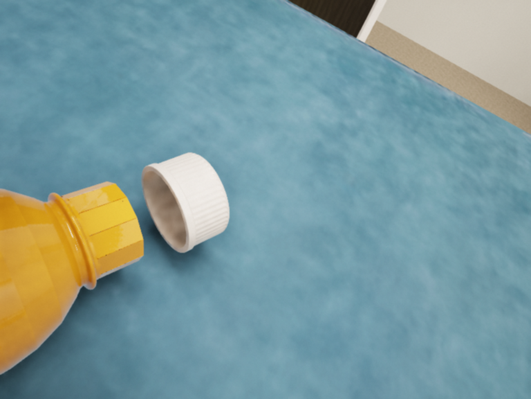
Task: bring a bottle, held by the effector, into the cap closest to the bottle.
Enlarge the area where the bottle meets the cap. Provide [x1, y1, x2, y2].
[0, 40, 330, 370]
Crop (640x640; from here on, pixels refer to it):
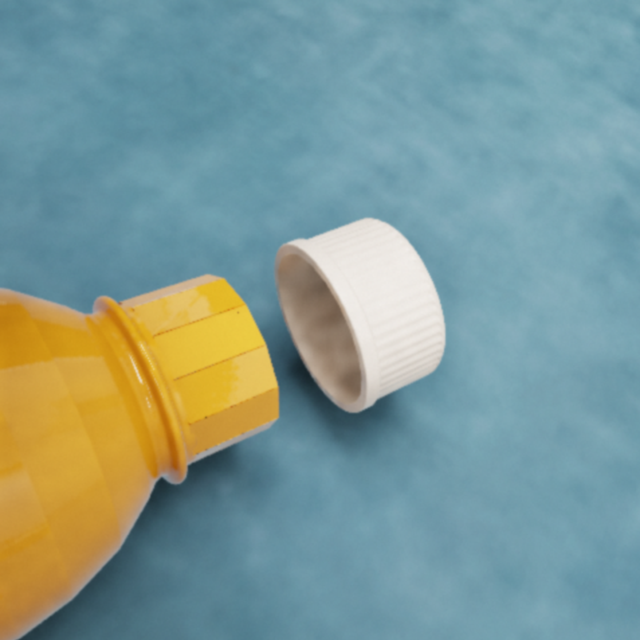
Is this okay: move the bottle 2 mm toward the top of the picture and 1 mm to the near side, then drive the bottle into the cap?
Not yet. That move goes the wrong way. Swing the bottle's tail end 3.6° to the far side, pivoting on its leading end. Move the bottle 2 mm toward the bottom of the picture and 1 mm to the near side. Then slide it straight in.
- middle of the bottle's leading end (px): [238, 351]
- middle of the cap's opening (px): [317, 330]
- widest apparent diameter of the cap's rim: 163 px
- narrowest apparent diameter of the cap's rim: 55 px
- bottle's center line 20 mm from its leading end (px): [145, 387]
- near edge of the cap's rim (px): [345, 319]
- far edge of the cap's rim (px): [294, 339]
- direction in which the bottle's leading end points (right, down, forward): [0.74, -0.33, 0.58]
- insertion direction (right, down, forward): [0.76, -0.37, 0.53]
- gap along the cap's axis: 18 mm
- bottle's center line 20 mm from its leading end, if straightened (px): [145, 390]
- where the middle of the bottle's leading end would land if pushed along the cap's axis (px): [311, 321]
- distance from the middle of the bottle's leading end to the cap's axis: 3 mm
